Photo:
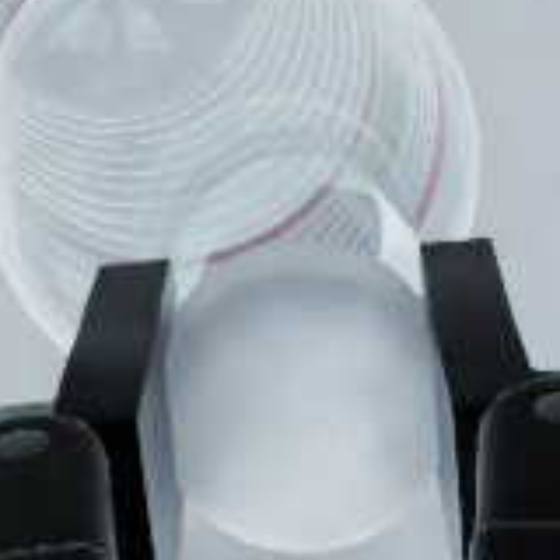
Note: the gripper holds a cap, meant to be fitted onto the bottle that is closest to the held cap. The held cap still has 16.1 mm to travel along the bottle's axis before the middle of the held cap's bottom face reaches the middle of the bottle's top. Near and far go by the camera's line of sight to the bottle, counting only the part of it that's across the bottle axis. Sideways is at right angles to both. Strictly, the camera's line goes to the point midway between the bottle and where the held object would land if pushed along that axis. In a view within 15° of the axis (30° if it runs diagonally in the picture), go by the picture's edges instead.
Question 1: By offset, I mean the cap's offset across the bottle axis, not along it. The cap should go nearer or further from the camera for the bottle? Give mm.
Nearer, 4.0 mm.

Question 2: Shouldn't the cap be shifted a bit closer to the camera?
Yes

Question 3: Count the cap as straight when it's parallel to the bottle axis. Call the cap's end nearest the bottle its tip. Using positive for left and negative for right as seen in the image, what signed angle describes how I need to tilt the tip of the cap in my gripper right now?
9°

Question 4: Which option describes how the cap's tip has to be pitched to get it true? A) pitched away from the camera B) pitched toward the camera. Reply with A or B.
B

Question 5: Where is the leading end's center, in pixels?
(302, 376)

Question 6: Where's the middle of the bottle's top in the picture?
(290, 261)

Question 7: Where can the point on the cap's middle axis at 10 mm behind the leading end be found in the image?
(302, 413)

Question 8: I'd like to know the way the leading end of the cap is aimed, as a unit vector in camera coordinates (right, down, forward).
[0.03, -0.19, 0.98]

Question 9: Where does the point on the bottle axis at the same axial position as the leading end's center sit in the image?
(326, 319)

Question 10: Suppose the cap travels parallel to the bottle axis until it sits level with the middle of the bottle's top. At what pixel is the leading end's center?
(268, 314)
